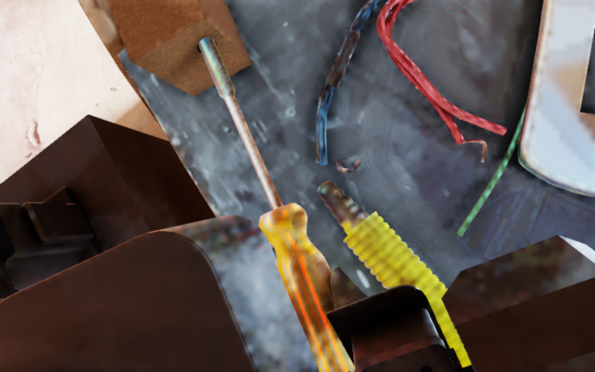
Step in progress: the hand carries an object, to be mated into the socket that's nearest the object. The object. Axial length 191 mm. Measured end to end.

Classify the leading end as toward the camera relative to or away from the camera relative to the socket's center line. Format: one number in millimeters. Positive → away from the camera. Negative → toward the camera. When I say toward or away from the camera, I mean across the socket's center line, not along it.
-6.9

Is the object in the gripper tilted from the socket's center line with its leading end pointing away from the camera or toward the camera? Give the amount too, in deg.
Toward, 0.7°

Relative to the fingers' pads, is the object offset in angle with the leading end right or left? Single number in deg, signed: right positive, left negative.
-0.7

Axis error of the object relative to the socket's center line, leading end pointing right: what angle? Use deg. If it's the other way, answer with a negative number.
-0.1

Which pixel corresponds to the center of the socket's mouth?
x=207, y=46

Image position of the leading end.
x=206, y=42

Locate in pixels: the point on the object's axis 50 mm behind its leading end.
x=240, y=124

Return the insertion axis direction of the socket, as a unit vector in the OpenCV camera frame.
[-0.39, -0.91, 0.17]

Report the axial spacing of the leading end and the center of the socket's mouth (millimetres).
1.9 mm

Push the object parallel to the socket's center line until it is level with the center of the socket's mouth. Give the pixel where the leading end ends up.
x=204, y=39

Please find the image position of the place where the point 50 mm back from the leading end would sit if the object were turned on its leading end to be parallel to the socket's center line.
x=239, y=124
